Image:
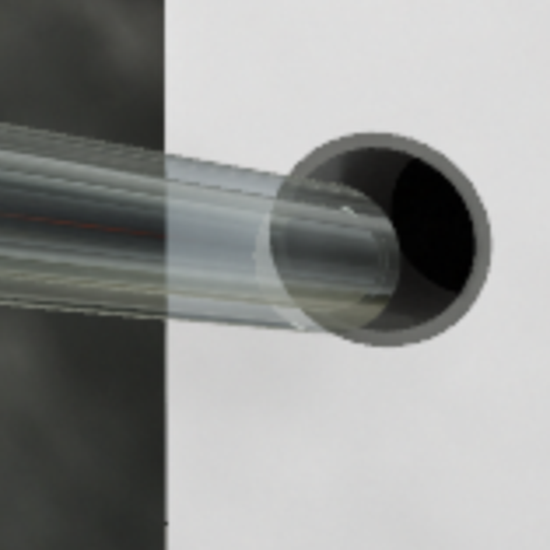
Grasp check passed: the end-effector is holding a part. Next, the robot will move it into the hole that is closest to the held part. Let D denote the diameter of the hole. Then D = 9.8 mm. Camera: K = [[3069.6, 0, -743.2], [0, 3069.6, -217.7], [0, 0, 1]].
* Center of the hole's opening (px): (378, 239)
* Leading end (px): (327, 258)
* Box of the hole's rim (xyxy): [285, 147, 475, 331]
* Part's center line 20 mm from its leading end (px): (151, 234)
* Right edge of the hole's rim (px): (475, 242)
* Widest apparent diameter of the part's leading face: 152 px
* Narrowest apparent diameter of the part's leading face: 145 px
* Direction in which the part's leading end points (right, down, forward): [0.66, 0.17, 0.73]
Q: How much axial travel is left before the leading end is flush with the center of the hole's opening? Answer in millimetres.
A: Unclear from nearly end-on: roughly 0 to 17 mm. A look from the side would help.
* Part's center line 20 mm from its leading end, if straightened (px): (228, 284)
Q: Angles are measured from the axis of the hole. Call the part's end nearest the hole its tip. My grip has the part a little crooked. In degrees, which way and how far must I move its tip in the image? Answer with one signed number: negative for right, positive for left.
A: 10°
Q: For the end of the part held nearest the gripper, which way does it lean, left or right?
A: left
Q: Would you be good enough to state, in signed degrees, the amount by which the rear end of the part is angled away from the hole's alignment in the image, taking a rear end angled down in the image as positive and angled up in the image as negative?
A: -6°
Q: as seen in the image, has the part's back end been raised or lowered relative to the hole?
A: it's been raised.
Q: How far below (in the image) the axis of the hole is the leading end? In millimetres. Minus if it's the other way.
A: 0
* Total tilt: 12°
